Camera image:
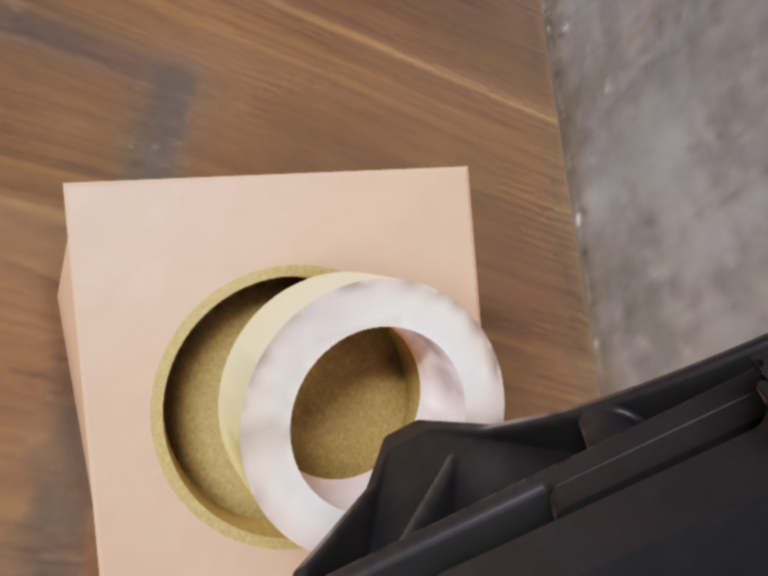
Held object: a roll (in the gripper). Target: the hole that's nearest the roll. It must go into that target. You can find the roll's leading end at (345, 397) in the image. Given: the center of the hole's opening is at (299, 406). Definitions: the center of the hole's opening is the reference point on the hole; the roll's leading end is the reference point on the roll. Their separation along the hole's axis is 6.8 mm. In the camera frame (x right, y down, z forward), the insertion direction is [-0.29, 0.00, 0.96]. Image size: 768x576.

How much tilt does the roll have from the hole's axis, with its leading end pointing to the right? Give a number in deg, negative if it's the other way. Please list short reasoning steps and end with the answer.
Leading end at (345, 397)
20 mm back along its center line: (372, 414)
If it were straight, that would be at (364, 408)
The difference has a component of 8.8 px to the right
At about 3.85 px/mm, that's 8.8 / 3.85 = 2.3 mm
Its rear end leans asin(2.3 / 20) = 7° that way, so its leading end points to the left
So: -7
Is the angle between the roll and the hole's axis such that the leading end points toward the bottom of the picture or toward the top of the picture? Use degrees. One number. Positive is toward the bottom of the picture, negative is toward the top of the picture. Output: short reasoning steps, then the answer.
Leading end at (345, 397)
20 mm back along its center line: (372, 414)
If it were straight, that would be at (364, 408)
The difference has a component of 6.9 px toward the bottom of the picture
At about 3.99 px/mm, that's 6.9 / 3.99 = 1.7 mm
Its rear end leans asin(1.7 / 20) = 5° that way, so its leading end points toward the top of the picture
So: -5
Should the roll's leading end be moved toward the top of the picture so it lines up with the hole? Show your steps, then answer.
Leading end at (345, 397), hole at (299, 406)
Gap along the axis ≈ 6.8 mm
Pushed straight in, it lands at (339, 393)
Its miss has a component of 11.0 px toward the top of the picture
Scale that way ≈ 3.53 px/mm
Offset = 11.0 / 3.53 = 3.1 mm
So: no
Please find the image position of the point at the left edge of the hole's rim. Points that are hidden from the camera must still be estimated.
(162, 412)
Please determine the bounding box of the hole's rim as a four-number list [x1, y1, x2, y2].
[162, 275, 422, 537]
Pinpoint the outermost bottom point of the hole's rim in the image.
(299, 537)
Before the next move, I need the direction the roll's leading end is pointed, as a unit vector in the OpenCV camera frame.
[-0.40, -0.08, 0.91]
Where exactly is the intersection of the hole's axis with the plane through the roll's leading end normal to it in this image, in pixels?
(304, 410)
